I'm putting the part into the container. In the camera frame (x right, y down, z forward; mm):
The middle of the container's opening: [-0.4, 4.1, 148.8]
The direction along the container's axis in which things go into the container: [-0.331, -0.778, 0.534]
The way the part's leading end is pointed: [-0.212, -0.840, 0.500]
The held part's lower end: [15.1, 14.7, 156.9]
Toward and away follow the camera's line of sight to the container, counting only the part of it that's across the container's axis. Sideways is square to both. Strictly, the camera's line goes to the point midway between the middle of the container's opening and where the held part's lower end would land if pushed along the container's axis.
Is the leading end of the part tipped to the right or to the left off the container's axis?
Right
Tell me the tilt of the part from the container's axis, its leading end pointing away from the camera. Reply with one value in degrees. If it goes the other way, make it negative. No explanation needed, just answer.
-2
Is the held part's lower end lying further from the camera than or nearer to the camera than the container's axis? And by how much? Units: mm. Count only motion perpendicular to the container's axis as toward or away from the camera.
Further, 15.5 mm
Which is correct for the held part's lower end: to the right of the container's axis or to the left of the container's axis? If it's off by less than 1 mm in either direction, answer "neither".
Right
